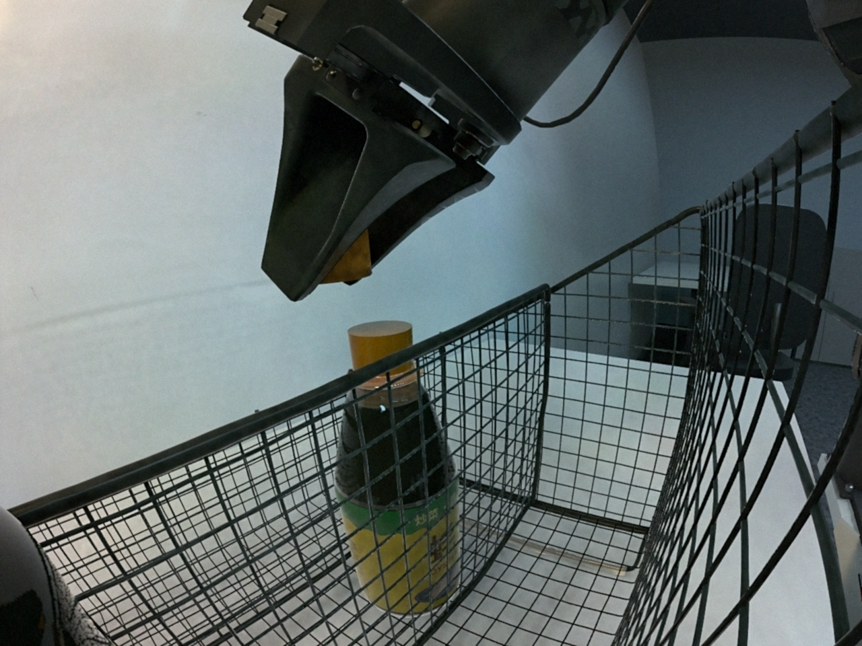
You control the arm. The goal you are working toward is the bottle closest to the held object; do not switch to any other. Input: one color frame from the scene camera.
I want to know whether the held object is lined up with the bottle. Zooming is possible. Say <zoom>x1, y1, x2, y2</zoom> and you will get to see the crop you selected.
<zoom>190, 160, 450, 420</zoom>
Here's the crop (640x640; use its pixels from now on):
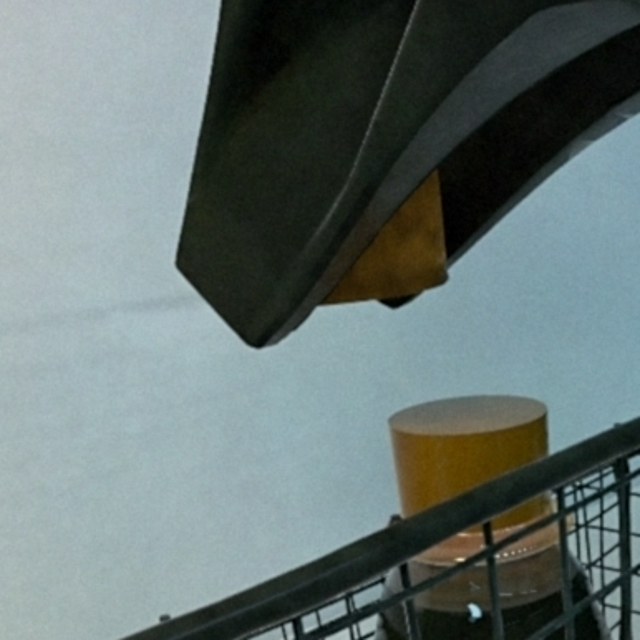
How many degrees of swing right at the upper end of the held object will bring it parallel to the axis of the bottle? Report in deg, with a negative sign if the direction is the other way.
1
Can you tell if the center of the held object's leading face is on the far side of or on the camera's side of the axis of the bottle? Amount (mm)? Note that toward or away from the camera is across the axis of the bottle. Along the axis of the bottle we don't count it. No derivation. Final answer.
4.2 mm to the far side
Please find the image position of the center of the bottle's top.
(467, 413)
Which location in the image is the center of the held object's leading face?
(351, 291)
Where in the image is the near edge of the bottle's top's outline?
(474, 433)
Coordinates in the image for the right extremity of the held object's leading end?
(449, 281)
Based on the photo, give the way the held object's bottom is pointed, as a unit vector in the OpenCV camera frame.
[0.06, 0.97, 0.25]
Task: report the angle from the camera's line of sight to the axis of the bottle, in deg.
77
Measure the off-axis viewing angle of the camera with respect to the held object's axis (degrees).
84
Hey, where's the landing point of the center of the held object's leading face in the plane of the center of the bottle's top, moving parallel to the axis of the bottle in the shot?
(364, 417)
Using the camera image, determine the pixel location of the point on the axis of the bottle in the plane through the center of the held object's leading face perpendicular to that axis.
(456, 284)
